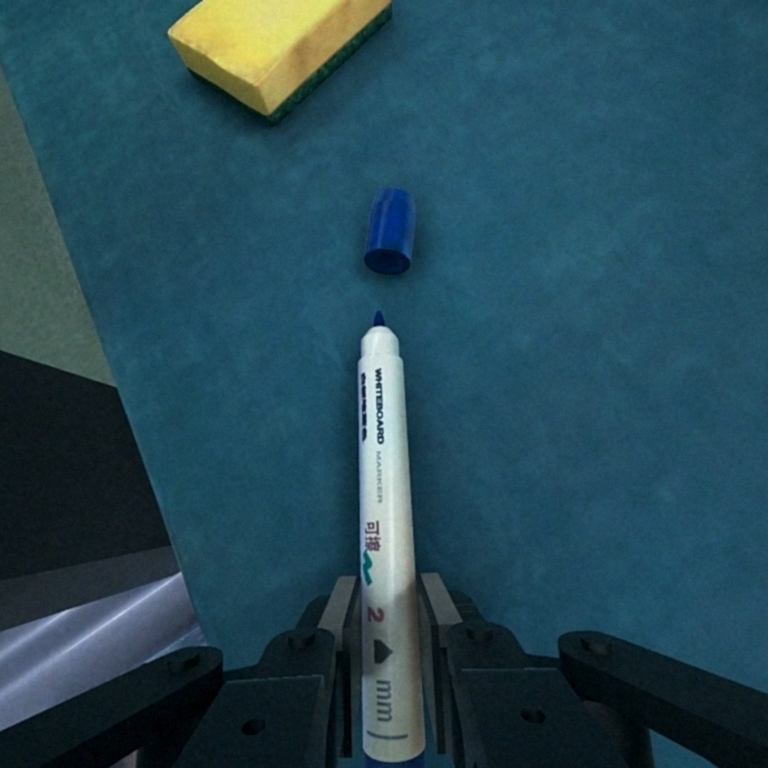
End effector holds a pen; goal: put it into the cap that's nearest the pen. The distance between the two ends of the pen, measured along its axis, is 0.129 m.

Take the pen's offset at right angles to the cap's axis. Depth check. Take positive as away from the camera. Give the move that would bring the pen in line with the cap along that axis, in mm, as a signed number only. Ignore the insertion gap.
+8.2
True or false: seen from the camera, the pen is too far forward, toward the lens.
True
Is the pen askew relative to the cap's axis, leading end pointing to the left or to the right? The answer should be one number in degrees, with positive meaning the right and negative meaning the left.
-8
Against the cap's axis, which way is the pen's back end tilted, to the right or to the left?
right
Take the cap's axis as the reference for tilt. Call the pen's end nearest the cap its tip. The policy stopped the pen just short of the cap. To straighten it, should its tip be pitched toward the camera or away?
Its tip should be pitched toward the camera.
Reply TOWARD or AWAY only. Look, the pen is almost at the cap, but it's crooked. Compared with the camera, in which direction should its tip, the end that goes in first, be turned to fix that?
TOWARD
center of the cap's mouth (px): (387, 263)
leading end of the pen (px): (378, 312)
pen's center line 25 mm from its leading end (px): (380, 375)
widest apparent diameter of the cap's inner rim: 34 px
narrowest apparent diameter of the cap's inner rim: 19 px
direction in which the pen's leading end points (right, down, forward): [-0.04, -0.93, 0.36]
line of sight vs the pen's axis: 58°
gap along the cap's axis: 25.6 mm
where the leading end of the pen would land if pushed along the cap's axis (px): (386, 251)
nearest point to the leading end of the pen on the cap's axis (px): (380, 321)
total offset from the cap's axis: 8.2 mm
